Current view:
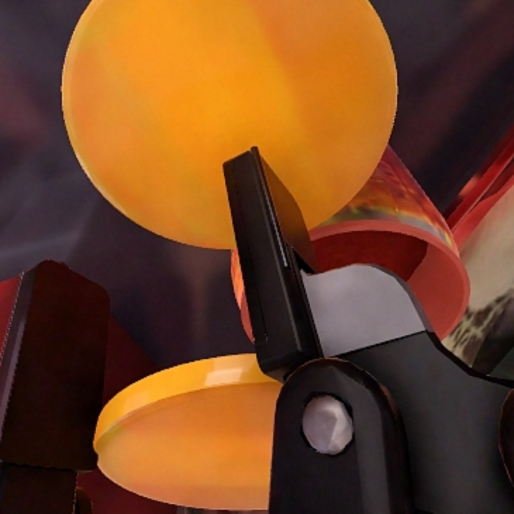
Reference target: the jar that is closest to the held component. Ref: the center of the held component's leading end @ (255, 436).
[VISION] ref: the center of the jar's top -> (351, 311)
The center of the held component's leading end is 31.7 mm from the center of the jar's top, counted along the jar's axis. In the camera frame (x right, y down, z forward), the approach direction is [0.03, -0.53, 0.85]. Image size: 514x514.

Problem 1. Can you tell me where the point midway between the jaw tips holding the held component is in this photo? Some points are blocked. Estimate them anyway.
(157, 227)
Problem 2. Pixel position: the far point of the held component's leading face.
(276, 486)
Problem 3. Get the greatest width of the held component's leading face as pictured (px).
319 px
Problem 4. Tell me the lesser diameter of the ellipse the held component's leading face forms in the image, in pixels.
133 px
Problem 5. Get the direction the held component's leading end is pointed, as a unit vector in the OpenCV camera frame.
[-0.02, -0.59, 0.80]
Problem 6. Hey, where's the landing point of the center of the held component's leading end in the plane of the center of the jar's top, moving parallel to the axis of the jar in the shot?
(249, 313)
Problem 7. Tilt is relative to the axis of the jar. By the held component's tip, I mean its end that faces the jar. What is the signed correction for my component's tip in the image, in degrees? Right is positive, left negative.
2°
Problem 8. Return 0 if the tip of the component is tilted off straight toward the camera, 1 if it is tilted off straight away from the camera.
0
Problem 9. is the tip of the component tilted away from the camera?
no
